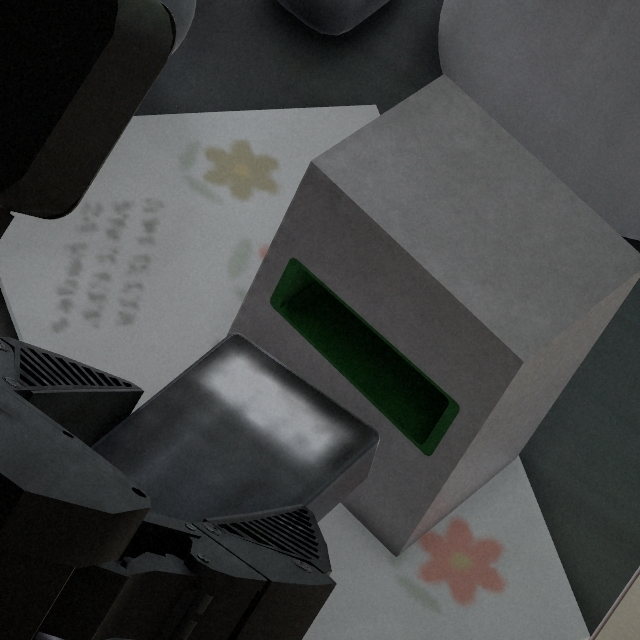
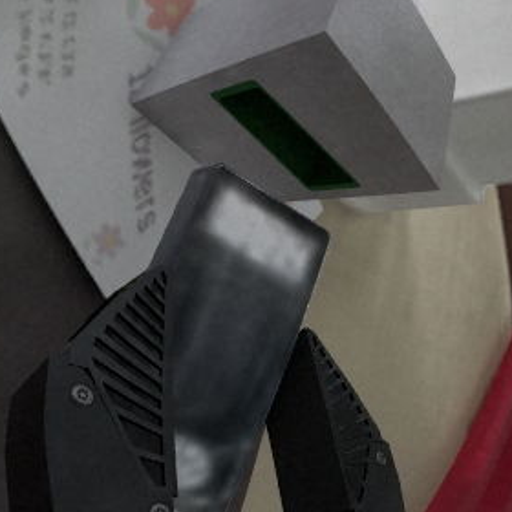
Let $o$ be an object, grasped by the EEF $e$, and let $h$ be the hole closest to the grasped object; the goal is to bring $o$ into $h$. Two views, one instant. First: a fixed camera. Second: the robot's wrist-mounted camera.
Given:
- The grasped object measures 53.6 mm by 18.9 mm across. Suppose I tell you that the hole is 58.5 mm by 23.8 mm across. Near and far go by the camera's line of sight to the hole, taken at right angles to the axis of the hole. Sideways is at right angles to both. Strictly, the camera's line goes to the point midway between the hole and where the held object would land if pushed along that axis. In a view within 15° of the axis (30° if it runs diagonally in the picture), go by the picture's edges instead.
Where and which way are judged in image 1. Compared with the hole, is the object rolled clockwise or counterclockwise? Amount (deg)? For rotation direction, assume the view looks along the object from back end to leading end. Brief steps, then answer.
Across its leading end, its midline runs from (232, 343) to (377, 453)
Matched to the hole, that would run from (235, 336) to (374, 461)
So it's rolled about 8° counterclockwise
So: 8 deg counterclockwise
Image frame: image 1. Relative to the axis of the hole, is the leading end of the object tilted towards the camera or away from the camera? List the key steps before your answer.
If it were straight, the object would be seen about 54° from end-on
It's seen about 56° from end-on
Its back end leans 56 - 54 = 2° away from the camera, so its leading end points towards the camera
So: Towards
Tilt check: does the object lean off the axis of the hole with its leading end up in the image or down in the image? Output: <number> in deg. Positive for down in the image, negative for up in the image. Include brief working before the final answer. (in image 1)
Leading end at (304, 398)
50 mm back along its center line: (185, 500)
If it were straight, that would be at (181, 489)
The difference has a component of 11.5 px down in the image
At about 3.78 px/mm, that's 11.5 / 3.78 = 3.0 mm
Its back end leans asin(3.0 / 50) = 3° that way, so its leading end points up in the image
So: -3
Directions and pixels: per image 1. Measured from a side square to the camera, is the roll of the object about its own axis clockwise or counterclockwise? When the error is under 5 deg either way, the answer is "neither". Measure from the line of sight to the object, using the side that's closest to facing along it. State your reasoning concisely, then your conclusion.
Across its leading end, its midline runs from (232, 343) to (377, 453)
Square to the camera, that would run from (242, 325) to (366, 470)
So it's rolled about 21° counterclockwise
So: Counterclockwise
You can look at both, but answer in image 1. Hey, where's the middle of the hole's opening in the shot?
(362, 353)
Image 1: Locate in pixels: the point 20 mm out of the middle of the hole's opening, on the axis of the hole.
(316, 387)
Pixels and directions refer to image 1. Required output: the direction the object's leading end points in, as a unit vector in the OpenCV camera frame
[0.62, -0.52, 0.58]
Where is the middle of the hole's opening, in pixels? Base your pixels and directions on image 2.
(289, 142)
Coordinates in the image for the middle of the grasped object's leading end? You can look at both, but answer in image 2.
(266, 200)
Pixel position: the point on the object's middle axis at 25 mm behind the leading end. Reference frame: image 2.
(240, 266)
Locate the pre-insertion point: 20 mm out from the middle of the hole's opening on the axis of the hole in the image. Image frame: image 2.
(272, 187)
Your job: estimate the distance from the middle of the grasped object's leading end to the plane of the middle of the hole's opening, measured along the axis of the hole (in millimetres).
25.3
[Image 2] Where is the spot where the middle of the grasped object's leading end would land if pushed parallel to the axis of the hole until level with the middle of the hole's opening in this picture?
(289, 143)
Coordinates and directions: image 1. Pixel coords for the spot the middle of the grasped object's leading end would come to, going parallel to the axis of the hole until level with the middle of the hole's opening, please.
(362, 355)
